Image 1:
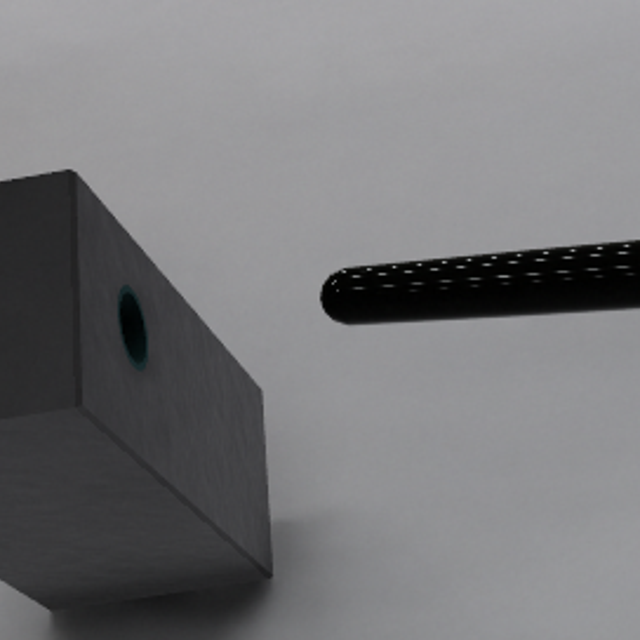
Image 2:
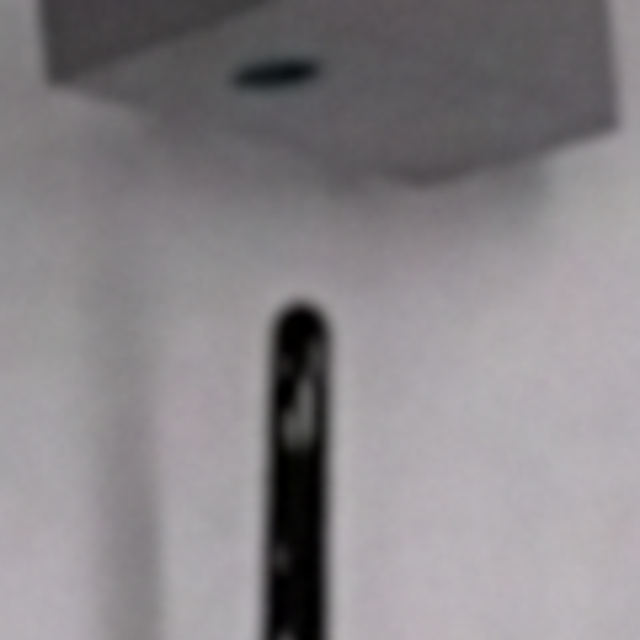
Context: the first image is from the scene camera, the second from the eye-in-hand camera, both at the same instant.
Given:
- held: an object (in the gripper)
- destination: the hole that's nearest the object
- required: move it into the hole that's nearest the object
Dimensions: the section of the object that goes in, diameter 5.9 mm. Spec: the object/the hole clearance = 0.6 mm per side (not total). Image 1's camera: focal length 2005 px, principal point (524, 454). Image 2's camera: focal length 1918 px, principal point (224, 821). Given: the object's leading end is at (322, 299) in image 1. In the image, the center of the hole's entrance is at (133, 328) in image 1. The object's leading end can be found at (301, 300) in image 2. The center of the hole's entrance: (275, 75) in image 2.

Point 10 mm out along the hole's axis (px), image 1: (232, 311)
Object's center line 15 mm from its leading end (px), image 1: (474, 287)
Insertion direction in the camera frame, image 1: [-0.98, 0.15, 0.13]
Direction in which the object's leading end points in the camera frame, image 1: [-0.98, 0.06, 0.21]
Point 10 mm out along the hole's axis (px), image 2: (288, 195)
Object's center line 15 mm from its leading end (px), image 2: (298, 478)
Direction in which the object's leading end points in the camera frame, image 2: [0.01, -1.00, -0.09]
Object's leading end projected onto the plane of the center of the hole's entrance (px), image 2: (278, 76)
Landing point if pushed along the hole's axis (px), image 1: (134, 329)

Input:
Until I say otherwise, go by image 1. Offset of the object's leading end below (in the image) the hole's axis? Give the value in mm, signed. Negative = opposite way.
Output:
0.2

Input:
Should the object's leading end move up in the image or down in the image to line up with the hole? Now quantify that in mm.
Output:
0.2 mm up

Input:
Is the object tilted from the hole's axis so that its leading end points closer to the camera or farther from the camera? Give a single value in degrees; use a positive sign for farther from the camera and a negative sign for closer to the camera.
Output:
5

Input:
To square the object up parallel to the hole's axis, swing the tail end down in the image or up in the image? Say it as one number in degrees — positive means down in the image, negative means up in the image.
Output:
-5

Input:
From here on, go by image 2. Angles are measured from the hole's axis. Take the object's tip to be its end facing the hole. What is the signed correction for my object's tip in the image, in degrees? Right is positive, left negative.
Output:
-7°

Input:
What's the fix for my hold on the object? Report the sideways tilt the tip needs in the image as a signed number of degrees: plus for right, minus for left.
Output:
-7°

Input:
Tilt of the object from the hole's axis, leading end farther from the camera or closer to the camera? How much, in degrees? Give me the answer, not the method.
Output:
1 degree closer

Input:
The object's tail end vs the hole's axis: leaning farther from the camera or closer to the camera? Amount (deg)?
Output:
1 degree farther
